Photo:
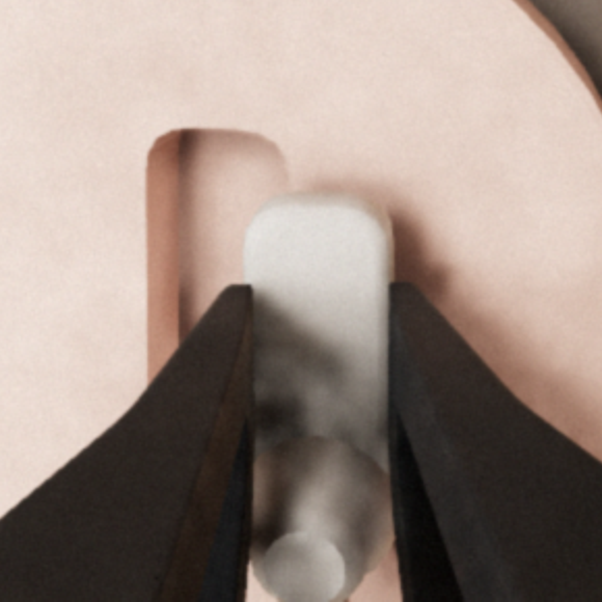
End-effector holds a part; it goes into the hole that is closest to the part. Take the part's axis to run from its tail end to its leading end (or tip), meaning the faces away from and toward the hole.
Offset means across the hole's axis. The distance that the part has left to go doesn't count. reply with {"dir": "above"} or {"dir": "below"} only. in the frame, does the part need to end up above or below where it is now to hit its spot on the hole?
{"dir": "above"}

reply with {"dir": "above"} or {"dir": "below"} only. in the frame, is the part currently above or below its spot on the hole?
{"dir": "below"}

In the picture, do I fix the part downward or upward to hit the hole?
Fix it upward in the picture.

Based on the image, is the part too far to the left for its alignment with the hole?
No

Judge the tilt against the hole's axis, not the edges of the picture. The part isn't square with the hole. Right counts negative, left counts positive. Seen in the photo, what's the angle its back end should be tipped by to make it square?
5°
